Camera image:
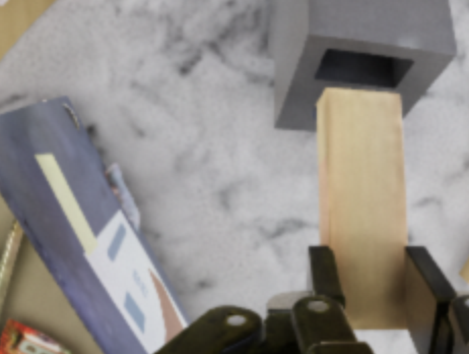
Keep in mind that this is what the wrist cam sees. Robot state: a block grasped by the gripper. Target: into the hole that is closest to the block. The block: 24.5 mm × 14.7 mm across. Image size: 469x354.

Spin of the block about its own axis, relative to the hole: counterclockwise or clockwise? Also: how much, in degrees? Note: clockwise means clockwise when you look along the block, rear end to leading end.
counterclockwise, 0.9°
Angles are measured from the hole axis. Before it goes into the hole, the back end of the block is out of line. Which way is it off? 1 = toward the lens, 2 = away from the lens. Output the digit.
2
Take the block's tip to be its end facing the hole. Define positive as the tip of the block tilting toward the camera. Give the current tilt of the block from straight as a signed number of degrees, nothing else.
6.7
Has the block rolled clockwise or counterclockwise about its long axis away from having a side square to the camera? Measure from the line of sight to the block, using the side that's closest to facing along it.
clockwise
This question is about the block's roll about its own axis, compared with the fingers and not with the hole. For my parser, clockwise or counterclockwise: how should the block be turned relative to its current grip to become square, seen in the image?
counterclockwise
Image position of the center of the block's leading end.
[357, 98]
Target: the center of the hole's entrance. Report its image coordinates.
[363, 69]
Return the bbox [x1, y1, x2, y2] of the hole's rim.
[313, 48, 415, 88]
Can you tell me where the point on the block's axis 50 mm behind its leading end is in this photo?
[363, 251]
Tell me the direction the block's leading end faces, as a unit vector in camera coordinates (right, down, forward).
[-0.01, -1.00, 0.02]
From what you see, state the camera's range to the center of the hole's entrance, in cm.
19.0 cm
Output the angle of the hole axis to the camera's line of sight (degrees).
58.8°
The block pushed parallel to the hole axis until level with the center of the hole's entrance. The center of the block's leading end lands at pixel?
[355, 69]
